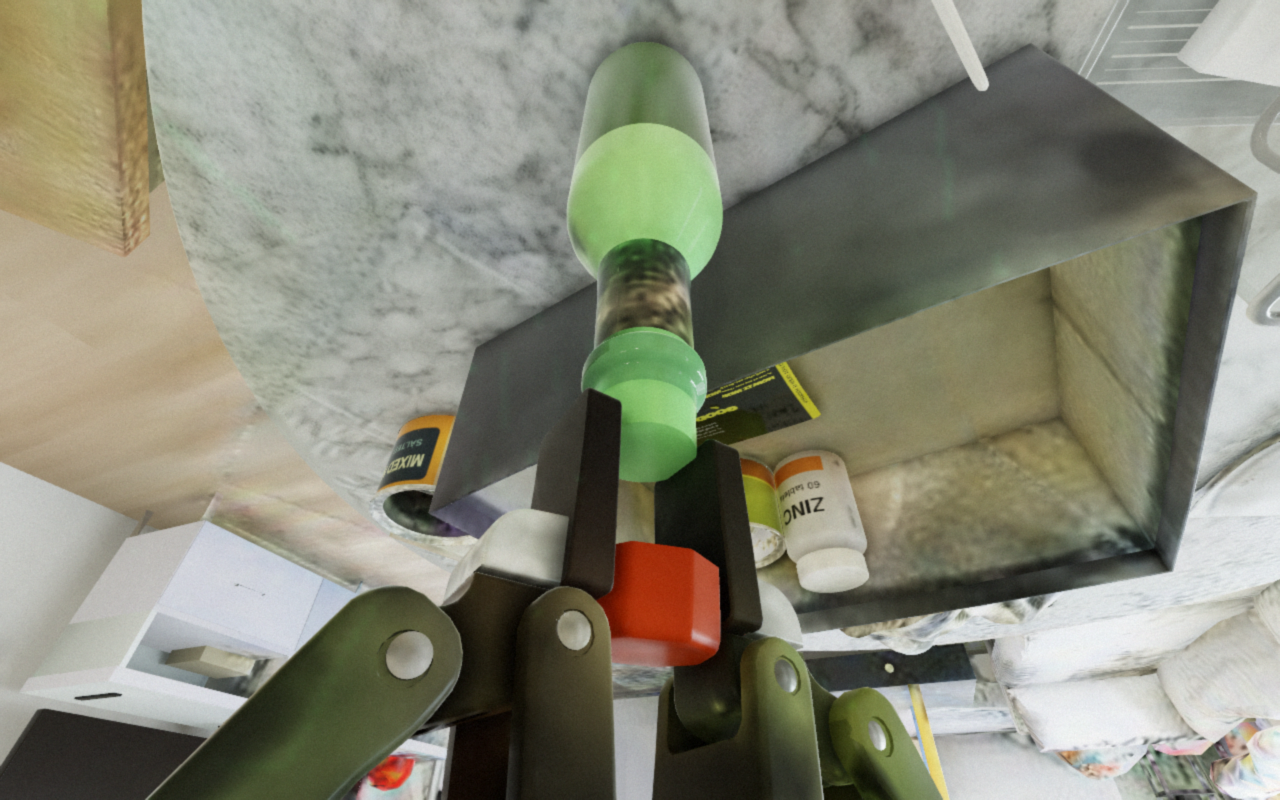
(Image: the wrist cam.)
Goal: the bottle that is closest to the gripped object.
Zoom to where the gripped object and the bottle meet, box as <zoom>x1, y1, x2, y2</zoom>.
<zoom>450, 320, 860, 730</zoom>
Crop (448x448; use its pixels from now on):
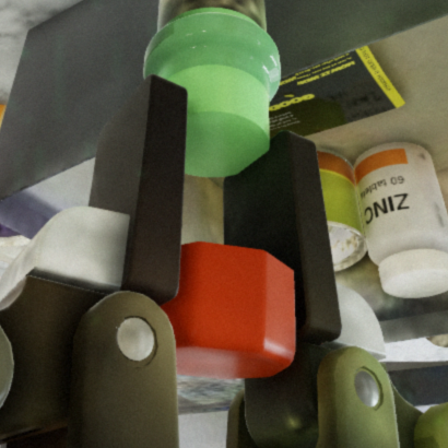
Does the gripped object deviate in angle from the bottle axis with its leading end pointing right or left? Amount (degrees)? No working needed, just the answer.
3 degrees right
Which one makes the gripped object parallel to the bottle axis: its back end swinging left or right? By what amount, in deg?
3 degrees right
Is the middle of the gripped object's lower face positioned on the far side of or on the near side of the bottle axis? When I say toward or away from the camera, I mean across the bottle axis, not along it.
near side
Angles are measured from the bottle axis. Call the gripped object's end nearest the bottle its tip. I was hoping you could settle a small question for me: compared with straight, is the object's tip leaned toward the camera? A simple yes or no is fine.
Yes
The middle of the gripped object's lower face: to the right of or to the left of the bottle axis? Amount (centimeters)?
0.06 cm right
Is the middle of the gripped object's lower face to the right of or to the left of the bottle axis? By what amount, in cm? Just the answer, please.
0.06 cm right
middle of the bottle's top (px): (212, 147)
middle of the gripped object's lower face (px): (215, 271)
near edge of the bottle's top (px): (211, 110)
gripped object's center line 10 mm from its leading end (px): (211, 338)
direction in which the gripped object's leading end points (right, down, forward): [0.06, -0.81, 0.59]
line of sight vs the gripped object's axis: 71 degrees
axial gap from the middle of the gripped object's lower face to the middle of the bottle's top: 2.55 cm
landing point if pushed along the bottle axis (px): (215, 138)
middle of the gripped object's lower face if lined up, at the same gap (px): (211, 278)
